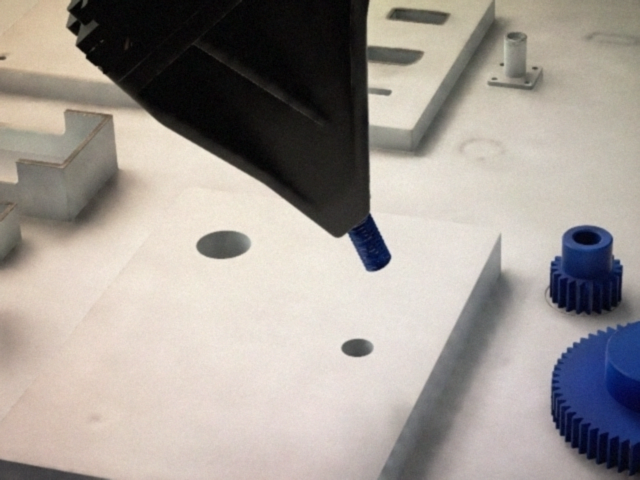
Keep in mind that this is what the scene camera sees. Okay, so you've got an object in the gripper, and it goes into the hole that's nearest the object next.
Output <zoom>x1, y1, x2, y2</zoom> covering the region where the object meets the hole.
<zoom>290, 130, 530, 370</zoom>
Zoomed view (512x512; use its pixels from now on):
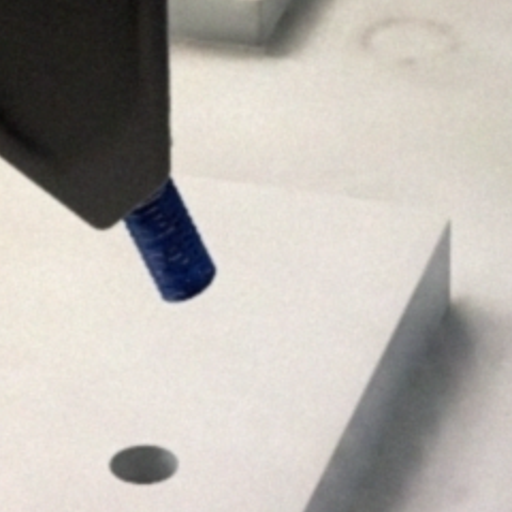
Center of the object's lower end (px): [189, 283]
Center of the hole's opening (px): [144, 464]
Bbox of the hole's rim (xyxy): [110, 445, 178, 483]
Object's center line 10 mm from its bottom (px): [158, 222]
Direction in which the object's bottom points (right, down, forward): [0.40, 0.78, 0.48]
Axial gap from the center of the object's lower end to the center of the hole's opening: 28 mm
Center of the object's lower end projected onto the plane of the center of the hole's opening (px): [194, 465]
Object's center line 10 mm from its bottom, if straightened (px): [187, 217]
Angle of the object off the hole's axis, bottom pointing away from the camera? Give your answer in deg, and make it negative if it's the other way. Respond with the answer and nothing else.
0
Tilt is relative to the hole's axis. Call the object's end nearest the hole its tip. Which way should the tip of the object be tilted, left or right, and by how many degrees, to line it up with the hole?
Left, 22 degrees
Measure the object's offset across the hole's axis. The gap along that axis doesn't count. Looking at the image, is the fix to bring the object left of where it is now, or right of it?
The fix is to bring it left.
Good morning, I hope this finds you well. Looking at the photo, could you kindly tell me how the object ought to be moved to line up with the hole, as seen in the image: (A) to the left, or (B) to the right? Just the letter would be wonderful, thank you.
A
